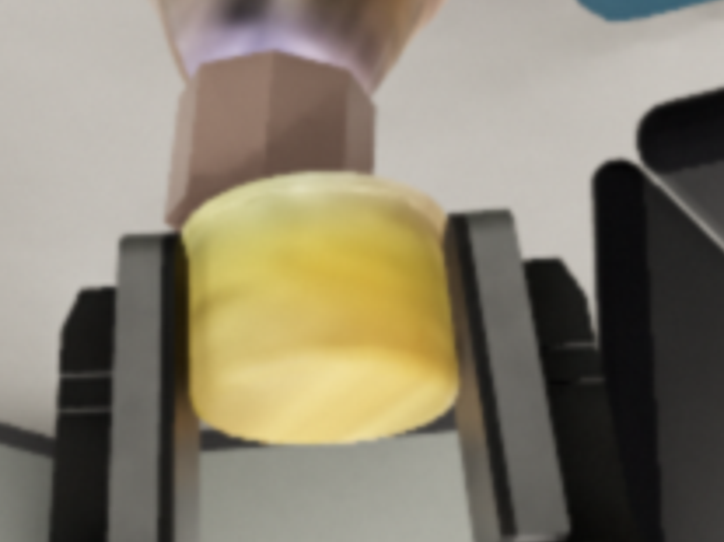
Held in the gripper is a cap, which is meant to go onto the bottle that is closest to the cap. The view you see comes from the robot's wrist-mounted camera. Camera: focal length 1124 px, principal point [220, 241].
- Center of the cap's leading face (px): [313, 236]
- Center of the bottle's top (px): [266, 227]
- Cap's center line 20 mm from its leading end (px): [324, 391]
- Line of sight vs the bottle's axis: 67 degrees
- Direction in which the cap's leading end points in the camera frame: [-0.03, -0.89, 0.45]
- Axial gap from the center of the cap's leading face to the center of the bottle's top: 3.5 mm
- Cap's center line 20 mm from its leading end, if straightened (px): [302, 395]
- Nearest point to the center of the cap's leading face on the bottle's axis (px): [264, 252]
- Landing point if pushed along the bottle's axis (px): [314, 210]
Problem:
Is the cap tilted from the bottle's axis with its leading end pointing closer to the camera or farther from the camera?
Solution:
Farther
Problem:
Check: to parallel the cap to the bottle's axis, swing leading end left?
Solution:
No
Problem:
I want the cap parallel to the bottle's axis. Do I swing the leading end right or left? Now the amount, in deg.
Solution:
Right, 7 degrees
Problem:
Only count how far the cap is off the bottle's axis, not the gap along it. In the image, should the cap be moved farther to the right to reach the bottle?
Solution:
No
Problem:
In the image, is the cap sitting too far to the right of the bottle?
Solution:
Yes
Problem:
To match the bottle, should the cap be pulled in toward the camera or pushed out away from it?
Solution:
Pushed out
